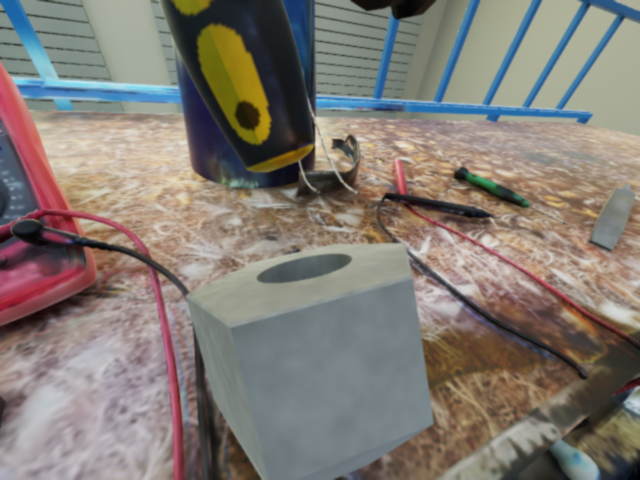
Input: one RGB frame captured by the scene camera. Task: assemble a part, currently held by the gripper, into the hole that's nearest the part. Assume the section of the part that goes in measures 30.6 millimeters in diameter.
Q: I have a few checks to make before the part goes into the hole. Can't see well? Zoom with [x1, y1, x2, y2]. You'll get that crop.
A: [60, 0, 450, 390]
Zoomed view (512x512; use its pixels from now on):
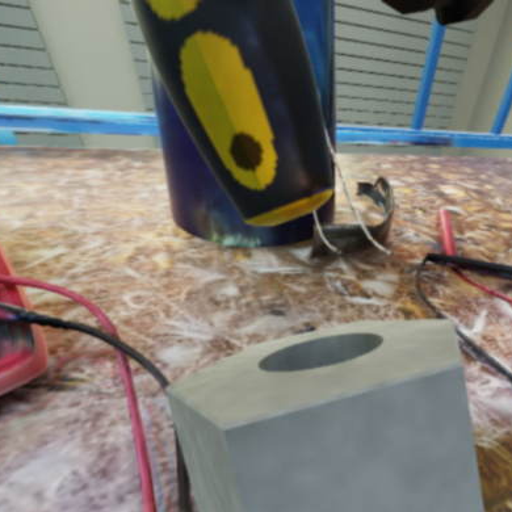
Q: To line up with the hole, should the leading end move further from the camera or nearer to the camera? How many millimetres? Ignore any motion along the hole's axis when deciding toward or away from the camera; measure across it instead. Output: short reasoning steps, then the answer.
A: Leading end at (294, 217), hole at (321, 349)
Gap along the axis ≈ 35.0 mm
Pushed straight in, it lands at (320, 346)
Its miss has a component of 2.9 px further from the camera
Scale that way ≈ 0.81 px/mm
Offset = 2.9 / 0.81 = 3.6 mm
Final answer: 3.6 mm nearer
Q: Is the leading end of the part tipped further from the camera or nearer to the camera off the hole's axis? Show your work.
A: If it were straight, the part would be seen about 102° from end-on
It's seen about 88° from end-on
Its tail end leans 102 - 88 = 14° nearer to the camera, so its leading end points further from the camera
Final answer: Further
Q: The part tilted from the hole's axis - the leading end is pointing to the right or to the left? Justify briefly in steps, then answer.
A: Leading end at (294, 217)
30 mm back along its center line: (244, 85)
If it were straight, that would be at (269, 95)
The difference has a component of 22.0 px to the left
At about 4.26 px/mm, that's 22.0 / 4.26 = 5.2 mm
Its tail end leans asin(5.2 / 30) = 10° that way, so its leading end points to the right
Final answer: Right
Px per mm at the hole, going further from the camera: 0.8
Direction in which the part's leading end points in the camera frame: [0.32, 0.87, 0.36]
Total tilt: 17°
